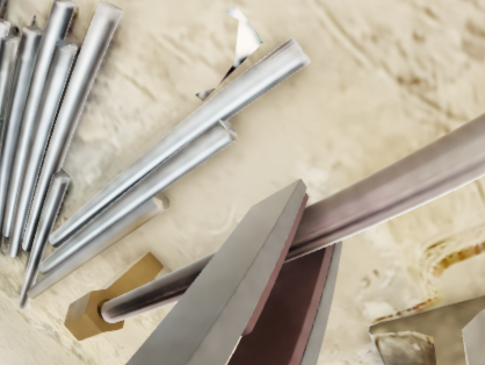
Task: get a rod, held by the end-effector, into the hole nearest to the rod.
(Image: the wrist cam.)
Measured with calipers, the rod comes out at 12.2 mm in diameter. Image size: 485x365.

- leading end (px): [110, 312]
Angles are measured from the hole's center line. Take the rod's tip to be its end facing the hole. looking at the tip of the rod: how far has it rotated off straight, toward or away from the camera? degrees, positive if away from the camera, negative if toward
+2°
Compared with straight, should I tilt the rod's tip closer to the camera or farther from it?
Closer to the camera.
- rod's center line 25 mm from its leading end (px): [132, 303]
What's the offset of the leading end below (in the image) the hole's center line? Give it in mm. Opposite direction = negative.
2.0
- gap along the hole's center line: 7.6 mm
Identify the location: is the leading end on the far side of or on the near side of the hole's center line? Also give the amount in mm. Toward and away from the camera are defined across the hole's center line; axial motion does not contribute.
3.4 mm to the near side
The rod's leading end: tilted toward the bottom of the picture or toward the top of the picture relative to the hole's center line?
up
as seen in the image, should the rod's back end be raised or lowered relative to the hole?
it should be raised.
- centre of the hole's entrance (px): [107, 309]
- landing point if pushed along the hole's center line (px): [104, 315]
